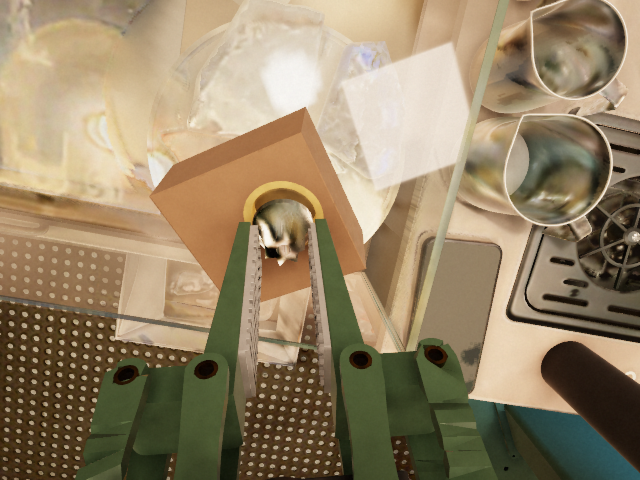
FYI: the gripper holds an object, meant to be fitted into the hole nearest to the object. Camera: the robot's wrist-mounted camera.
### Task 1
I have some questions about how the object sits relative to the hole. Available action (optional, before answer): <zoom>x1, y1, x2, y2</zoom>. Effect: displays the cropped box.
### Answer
<zoom>200, 170, 320, 290</zoom>
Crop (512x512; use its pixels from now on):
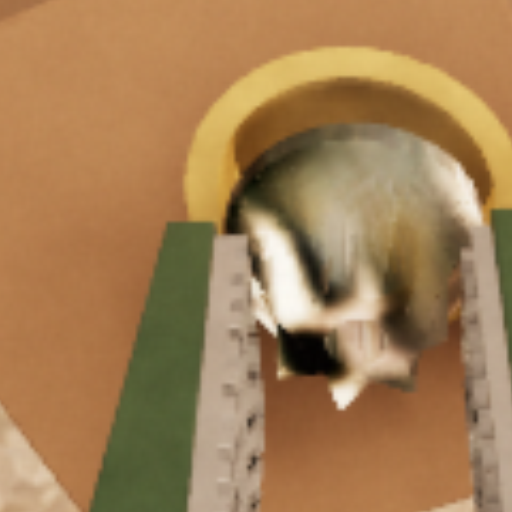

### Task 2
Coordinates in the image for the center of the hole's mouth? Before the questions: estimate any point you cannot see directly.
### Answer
[356, 201]

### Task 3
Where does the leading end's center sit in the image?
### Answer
[354, 231]

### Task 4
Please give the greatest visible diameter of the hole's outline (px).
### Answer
280

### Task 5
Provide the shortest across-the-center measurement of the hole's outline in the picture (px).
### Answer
236

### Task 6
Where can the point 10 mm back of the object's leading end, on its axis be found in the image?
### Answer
[355, 290]

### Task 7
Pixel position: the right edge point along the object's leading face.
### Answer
[481, 246]

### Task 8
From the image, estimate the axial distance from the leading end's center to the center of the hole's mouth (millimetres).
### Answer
3.2

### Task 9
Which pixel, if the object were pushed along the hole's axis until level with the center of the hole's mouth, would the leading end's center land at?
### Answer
[357, 215]

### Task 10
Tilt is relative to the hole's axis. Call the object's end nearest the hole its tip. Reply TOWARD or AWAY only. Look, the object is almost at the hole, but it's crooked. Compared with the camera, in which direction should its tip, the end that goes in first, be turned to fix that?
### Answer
AWAY

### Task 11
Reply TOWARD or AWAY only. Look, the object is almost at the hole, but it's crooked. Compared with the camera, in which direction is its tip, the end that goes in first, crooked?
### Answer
TOWARD

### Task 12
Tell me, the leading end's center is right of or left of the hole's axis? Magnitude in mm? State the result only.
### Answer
0.4 mm right

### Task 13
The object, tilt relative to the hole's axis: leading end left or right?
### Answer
Left

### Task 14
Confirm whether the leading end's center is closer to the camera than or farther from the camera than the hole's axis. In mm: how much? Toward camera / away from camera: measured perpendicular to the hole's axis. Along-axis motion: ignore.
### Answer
1.6 mm farther
